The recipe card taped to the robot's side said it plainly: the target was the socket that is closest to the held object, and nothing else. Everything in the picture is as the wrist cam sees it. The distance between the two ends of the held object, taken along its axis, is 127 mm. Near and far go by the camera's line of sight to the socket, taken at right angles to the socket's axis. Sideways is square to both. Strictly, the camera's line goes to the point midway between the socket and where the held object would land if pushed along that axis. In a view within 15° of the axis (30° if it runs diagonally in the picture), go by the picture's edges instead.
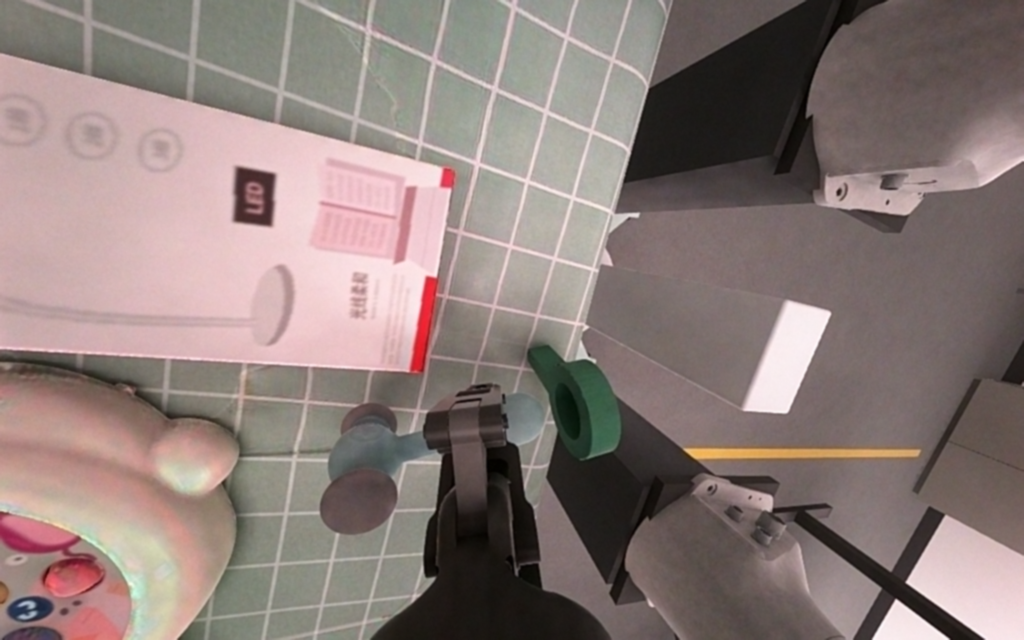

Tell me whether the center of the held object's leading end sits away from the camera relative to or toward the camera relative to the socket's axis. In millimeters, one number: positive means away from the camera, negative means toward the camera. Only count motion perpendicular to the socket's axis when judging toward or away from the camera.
4.6

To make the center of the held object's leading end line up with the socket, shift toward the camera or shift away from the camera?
toward

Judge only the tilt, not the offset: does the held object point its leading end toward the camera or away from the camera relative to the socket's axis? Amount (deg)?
away, 1 deg

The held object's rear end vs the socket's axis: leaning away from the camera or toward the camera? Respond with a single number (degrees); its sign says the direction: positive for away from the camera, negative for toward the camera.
-1

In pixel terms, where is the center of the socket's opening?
(566, 410)

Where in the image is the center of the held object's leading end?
(543, 411)

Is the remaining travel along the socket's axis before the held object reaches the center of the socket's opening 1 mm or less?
no

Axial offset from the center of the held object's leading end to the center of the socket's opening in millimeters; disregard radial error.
14.1 mm

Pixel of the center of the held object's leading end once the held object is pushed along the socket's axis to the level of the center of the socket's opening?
(563, 406)
